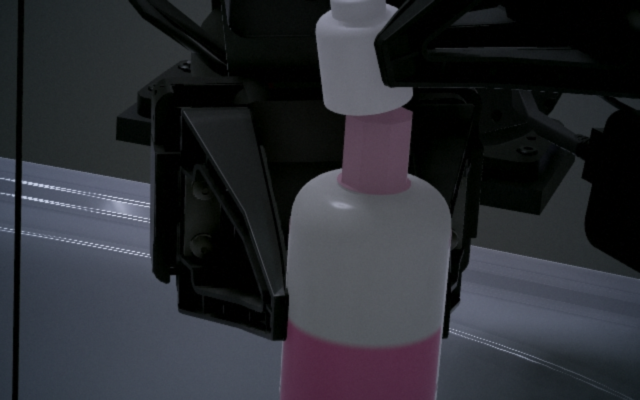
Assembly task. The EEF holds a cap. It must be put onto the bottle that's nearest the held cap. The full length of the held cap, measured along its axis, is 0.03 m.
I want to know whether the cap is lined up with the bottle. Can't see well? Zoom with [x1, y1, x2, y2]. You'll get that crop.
[230, 0, 450, 220]
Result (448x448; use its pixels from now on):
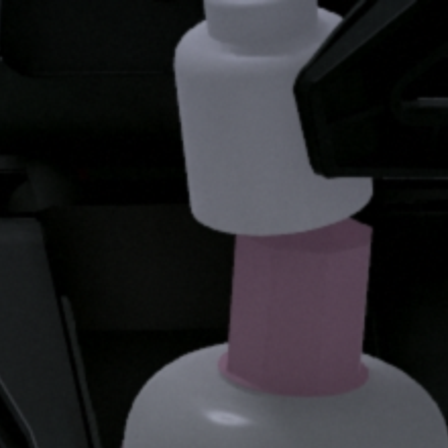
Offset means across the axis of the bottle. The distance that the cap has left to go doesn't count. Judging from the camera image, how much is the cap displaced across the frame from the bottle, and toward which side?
3.4 mm toward the left
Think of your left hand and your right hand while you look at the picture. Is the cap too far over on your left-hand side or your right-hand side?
It's too far over on the left-hand side.
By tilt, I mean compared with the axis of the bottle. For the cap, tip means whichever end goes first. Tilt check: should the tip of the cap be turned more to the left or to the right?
left
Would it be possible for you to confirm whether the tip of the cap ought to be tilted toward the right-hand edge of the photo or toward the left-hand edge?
It ought to be tilted toward the left-hand edge.
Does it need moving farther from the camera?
Yes.
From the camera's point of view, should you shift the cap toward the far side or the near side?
The far side
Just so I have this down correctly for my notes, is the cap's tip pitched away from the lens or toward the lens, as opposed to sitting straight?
Away
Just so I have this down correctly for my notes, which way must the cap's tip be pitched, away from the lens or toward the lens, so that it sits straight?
Toward
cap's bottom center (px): [281, 198]
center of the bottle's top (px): [305, 230]
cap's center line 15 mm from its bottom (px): [270, 90]
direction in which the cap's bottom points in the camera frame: [0.11, 0.90, 0.42]
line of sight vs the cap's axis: 68 deg
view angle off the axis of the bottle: 71 deg
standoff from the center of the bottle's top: 4.6 mm
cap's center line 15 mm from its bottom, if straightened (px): [290, 87]
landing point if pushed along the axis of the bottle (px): [279, 232]
